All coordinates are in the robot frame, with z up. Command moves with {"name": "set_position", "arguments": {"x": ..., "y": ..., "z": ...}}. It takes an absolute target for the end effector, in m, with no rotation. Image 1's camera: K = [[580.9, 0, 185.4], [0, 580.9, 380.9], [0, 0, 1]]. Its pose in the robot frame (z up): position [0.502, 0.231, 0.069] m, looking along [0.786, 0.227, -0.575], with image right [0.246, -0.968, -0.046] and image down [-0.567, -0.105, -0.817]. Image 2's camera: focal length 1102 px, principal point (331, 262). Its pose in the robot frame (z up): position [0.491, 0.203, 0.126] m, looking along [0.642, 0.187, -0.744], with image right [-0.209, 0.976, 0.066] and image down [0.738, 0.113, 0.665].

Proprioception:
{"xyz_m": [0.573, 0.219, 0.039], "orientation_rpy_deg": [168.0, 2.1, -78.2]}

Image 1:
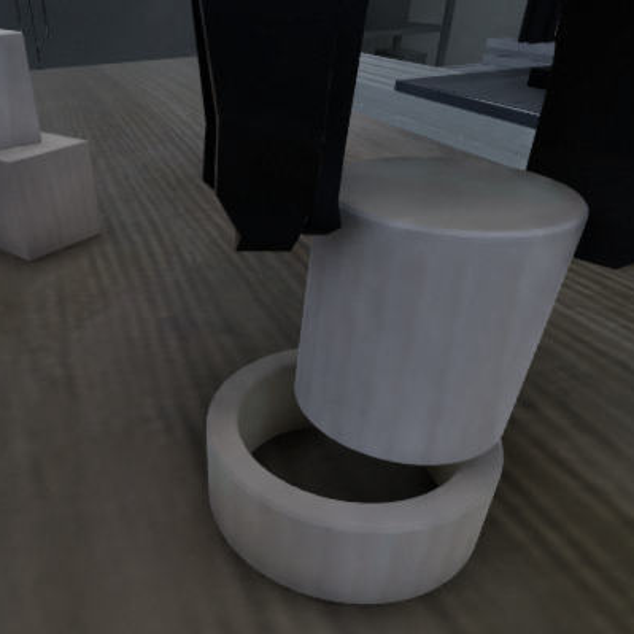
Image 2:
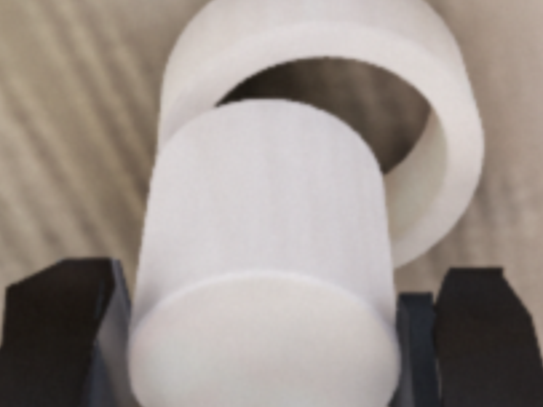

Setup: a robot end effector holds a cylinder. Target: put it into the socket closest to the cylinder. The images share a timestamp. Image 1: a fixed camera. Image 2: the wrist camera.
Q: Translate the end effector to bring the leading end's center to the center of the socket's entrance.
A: {"name": "set_position", "arguments": {"x": 0.570, "y": 0.225, "z": 0.037}}
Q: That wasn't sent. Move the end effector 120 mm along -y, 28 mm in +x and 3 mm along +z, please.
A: {"name": "set_position", "arguments": {"x": 0.601, "y": 0.099, "z": 0.042}}
